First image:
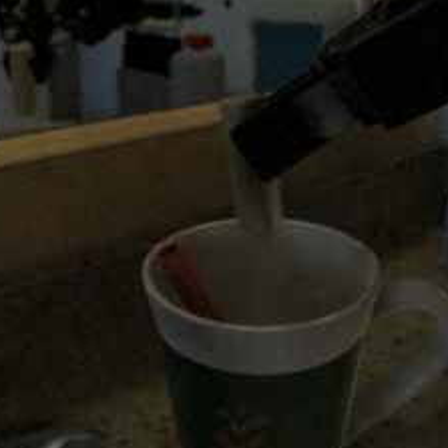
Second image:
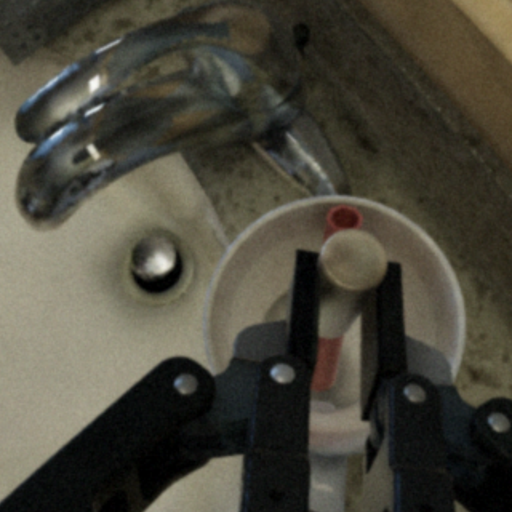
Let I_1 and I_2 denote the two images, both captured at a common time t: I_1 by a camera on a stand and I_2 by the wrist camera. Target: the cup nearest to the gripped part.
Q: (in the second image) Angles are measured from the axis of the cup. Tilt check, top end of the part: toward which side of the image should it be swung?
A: Left
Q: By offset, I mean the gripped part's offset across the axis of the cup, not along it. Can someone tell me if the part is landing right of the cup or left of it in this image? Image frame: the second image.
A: It's landing left of it.
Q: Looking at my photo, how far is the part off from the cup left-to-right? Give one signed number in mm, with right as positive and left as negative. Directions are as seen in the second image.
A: -4 mm
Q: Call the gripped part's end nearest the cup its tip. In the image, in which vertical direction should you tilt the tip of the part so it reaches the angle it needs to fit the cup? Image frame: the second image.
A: Up
